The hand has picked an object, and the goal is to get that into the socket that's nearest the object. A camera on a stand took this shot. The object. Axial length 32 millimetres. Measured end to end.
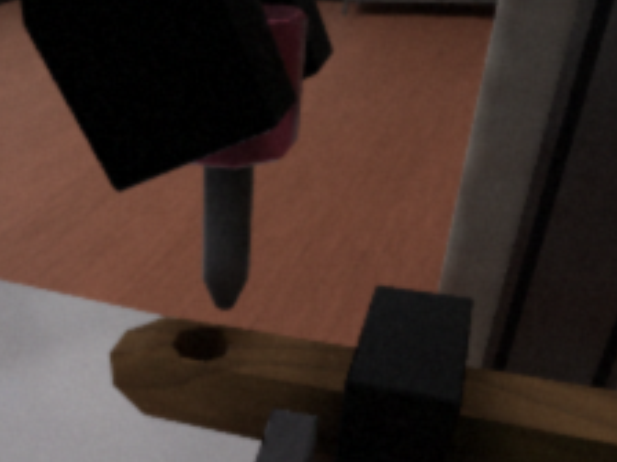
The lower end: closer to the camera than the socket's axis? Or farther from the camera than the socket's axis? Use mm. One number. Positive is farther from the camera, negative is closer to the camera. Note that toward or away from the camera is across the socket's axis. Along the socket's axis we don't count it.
6

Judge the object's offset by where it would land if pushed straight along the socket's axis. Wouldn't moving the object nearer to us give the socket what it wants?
Yes

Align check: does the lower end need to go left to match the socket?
Yes

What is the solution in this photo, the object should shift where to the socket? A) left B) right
A

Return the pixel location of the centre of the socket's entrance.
[202, 343]

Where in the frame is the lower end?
[224, 307]

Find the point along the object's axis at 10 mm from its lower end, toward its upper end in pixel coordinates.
[227, 229]

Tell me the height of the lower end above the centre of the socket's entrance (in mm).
1

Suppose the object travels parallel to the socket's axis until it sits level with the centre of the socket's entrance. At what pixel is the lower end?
[224, 315]

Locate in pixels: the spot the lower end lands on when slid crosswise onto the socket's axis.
[202, 334]
